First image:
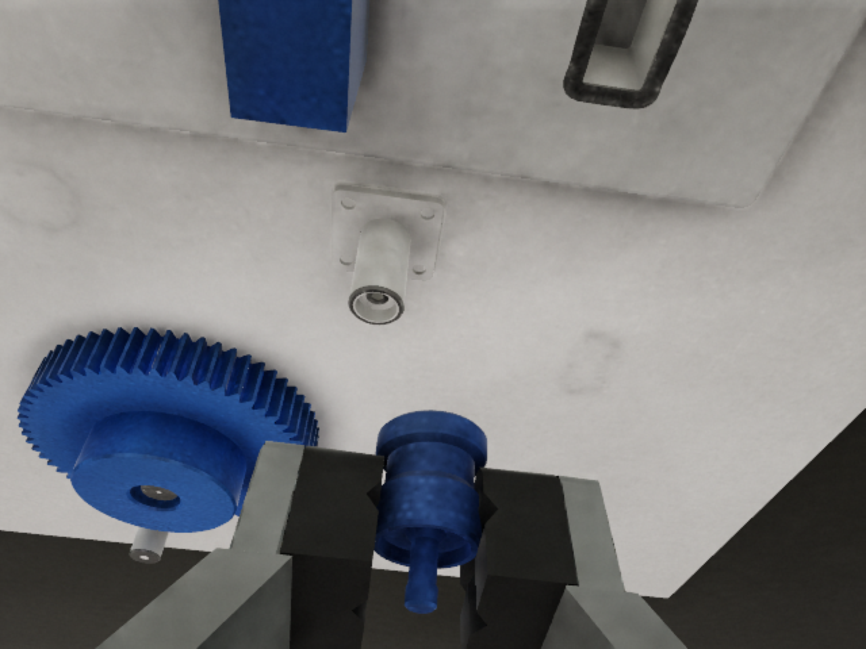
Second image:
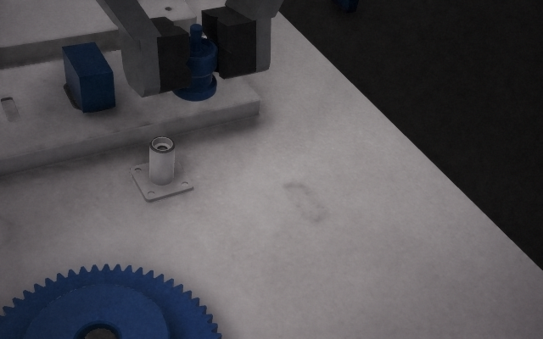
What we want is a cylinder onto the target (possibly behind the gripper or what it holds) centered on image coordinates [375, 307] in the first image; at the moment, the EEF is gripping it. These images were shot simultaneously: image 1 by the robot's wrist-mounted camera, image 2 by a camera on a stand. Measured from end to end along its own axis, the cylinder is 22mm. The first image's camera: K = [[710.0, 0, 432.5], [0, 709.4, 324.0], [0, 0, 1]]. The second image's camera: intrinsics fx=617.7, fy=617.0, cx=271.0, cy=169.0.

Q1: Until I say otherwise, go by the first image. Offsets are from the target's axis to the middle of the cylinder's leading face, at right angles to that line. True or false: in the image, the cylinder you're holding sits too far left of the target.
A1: False

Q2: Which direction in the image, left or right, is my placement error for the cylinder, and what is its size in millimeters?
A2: Right, 10 mm

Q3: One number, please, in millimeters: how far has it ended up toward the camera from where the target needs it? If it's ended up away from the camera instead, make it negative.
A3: -1 mm

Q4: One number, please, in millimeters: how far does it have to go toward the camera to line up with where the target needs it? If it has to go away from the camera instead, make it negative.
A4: +1 mm
